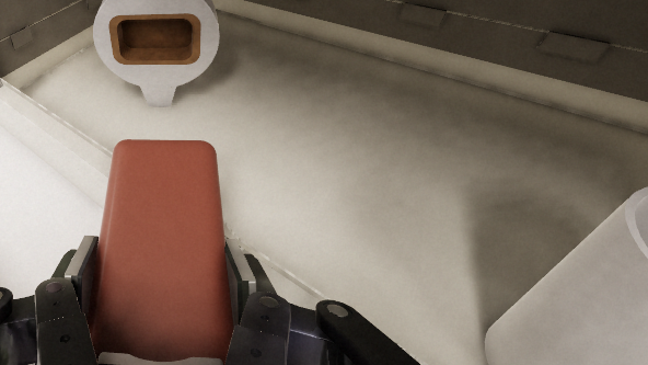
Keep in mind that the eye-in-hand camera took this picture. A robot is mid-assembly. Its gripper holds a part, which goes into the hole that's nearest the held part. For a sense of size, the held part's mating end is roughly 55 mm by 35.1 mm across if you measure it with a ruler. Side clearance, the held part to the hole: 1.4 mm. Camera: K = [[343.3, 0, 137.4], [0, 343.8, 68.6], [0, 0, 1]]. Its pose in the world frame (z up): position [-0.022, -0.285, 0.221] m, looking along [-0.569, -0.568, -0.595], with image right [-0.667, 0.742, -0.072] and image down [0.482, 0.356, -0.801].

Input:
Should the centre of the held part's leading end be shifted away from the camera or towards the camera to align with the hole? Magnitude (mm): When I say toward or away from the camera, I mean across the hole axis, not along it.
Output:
Towards, 9.7 mm
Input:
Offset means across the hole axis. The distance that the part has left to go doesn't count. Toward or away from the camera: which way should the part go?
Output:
Toward the camera
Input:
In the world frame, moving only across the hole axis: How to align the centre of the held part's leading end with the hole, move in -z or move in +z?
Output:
+z
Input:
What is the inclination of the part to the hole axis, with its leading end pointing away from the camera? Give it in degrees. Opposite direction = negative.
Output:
-6
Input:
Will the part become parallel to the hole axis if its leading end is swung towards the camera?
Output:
No
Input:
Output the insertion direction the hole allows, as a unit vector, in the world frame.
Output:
[-0.81, -0.58, 0.00]
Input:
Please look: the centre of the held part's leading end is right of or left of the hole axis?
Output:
Right
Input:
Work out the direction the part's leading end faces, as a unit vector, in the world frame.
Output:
[-0.80, -0.60, 0.10]
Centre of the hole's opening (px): [154, 40]
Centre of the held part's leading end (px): [164, 152]
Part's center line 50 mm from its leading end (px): [162, 246]
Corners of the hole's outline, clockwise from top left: [115, 20], [192, 18], [192, 60], [121, 60]
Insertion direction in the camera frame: [0.11, -0.60, 0.79]
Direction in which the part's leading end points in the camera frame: [0.08, -0.68, 0.73]
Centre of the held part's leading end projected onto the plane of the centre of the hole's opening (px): [170, 52]
